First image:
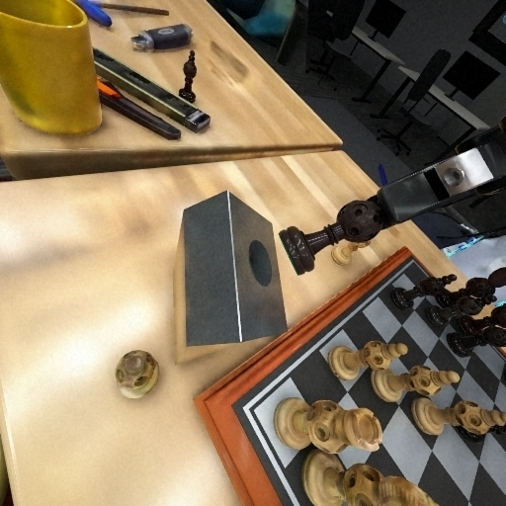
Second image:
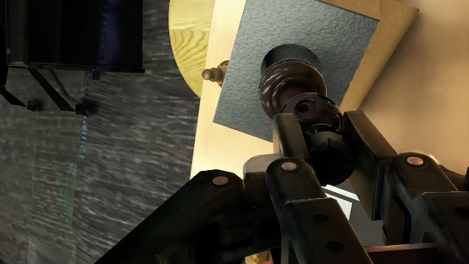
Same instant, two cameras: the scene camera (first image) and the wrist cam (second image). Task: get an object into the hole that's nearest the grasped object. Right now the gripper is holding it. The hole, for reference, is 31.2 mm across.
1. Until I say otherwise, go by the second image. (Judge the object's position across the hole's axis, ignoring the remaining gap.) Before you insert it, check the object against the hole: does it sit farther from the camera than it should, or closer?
Closer
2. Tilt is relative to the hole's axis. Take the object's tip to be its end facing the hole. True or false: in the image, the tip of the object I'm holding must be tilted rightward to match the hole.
True
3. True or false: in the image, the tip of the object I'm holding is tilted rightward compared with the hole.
False
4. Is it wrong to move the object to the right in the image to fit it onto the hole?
Yes
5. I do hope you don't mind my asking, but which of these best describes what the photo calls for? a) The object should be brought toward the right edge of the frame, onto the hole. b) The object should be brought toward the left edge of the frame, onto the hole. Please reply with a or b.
b
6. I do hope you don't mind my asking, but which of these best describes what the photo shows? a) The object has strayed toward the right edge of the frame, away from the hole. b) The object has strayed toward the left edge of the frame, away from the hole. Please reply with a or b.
a
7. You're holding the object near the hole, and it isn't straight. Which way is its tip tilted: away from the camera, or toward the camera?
away
